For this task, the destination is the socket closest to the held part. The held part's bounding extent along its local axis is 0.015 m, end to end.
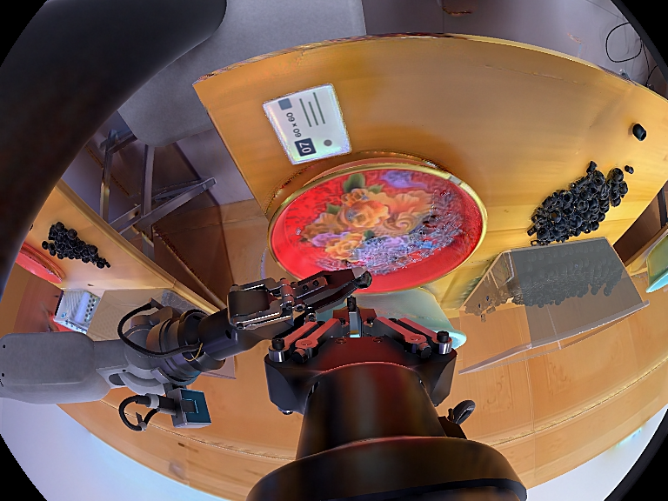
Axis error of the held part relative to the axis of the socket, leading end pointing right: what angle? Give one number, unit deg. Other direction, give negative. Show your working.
Leading end at (351,295)
10 mm back along its center line: (351,306)
If it were straight, that would be at (351,305)
The difference has a component of 0.0 px right
At about 1.15 px/mm, that's 0.0 / 1.15 = 0.0 mm
Its tail end leans asin(0.0 / 10) = 0° that way
Answer: 0

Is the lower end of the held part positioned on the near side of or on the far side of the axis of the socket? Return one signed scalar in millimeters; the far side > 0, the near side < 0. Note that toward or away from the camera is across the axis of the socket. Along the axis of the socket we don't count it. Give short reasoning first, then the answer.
Leading end at (351,295), socket at (362,286)
Gap along the axis ≈ 7.1 mm
Pushed straight in, it lands at (350,288)
Its miss has a component of 1.2 px to the far side
Scale that way ≈ 0.45 px/mm
Offset = 1.2 / 0.45 = 2.7 mm
Answer: 2.7

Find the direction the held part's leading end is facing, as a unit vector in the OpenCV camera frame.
[-0.03, -0.94, 0.33]
